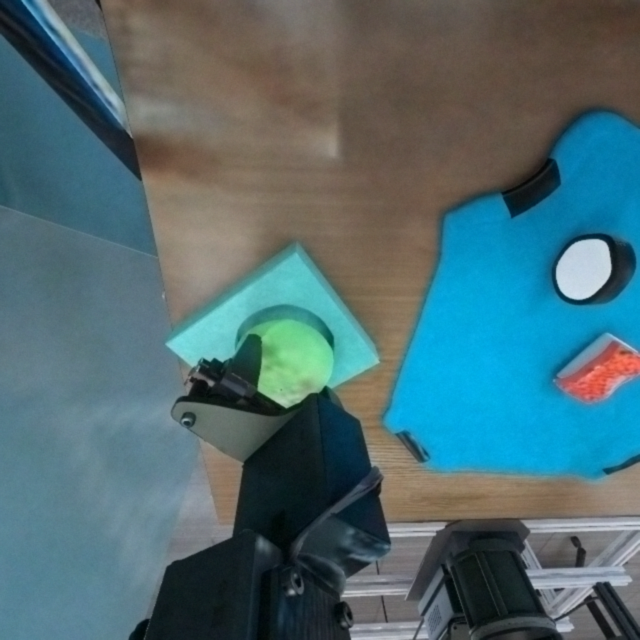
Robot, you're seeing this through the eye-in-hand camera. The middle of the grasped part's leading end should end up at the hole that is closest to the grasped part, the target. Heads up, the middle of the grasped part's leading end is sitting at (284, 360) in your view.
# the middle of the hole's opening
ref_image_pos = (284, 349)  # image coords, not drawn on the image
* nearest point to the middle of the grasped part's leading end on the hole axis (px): (283, 355)
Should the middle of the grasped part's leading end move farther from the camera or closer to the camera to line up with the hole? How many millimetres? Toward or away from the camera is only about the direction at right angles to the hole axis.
3.6 mm closer
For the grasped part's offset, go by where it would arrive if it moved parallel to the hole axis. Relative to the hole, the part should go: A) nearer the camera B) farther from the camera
A
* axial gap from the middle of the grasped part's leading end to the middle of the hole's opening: 7.2 mm
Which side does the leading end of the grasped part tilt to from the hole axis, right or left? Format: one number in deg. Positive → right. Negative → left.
+1.2
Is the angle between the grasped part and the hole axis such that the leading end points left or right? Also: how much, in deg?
1.2° right
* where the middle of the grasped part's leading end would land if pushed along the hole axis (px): (284, 353)
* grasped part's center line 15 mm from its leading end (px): (282, 375)
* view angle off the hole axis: 36.3°
